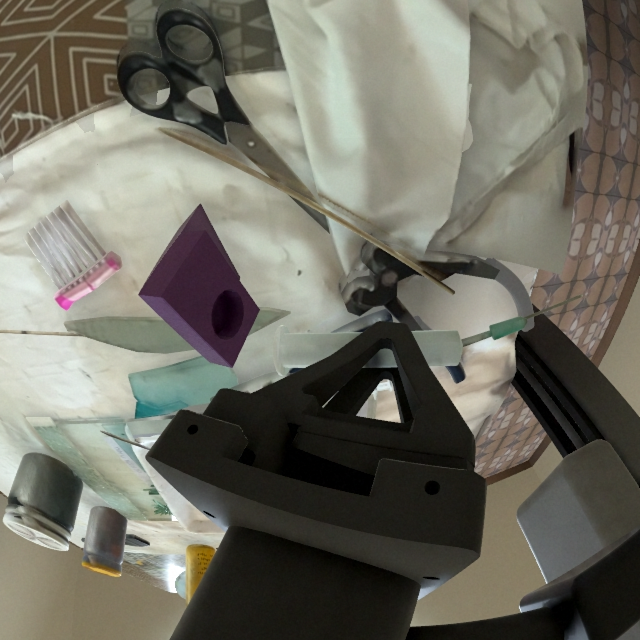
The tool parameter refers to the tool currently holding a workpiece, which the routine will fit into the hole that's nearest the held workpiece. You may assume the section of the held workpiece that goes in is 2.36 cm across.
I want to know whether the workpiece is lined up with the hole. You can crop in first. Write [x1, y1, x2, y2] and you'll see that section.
[190, 220, 480, 510]
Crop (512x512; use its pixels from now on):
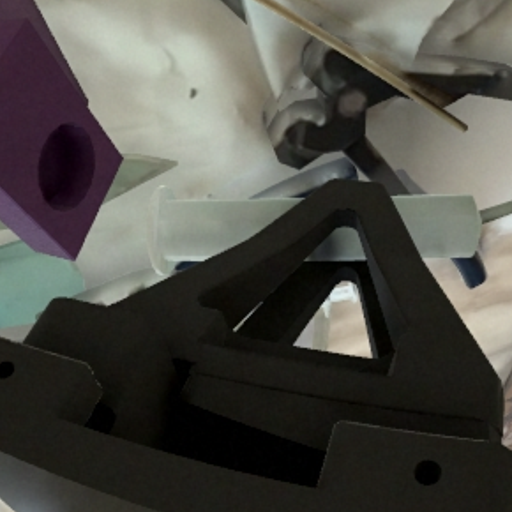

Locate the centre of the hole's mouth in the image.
(68, 167)

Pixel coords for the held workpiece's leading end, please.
(161, 230)

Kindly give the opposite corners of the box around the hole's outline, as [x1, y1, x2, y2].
[38, 122, 94, 211]

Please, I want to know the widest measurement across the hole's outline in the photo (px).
89 px

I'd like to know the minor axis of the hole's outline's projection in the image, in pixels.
56 px

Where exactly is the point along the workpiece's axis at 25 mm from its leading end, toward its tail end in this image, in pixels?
(253, 229)

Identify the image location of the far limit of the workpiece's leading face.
(174, 232)

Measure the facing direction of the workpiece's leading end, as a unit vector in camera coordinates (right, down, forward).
[-0.98, 0.03, 0.21]

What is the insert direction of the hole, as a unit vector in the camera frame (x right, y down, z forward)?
[-0.91, -0.11, 0.40]

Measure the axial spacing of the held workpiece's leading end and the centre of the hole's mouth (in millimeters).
28.2 mm

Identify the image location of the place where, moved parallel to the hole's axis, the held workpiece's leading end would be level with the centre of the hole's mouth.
(78, 215)

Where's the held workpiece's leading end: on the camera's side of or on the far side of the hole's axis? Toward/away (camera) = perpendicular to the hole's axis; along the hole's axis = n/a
Far side

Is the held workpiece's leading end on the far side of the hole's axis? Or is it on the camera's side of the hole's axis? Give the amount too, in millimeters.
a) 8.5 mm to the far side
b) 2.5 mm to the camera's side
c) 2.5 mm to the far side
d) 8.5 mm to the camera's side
a

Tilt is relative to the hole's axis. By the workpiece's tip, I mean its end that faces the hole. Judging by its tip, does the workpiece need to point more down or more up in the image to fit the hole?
up

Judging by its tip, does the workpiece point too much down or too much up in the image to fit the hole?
down

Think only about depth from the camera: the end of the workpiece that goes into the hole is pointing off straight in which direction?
Toward the camera

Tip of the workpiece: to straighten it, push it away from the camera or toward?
Away

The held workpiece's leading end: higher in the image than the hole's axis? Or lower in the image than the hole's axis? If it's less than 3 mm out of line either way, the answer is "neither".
Lower

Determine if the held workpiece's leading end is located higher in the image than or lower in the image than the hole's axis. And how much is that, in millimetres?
Lower, 12.9 mm
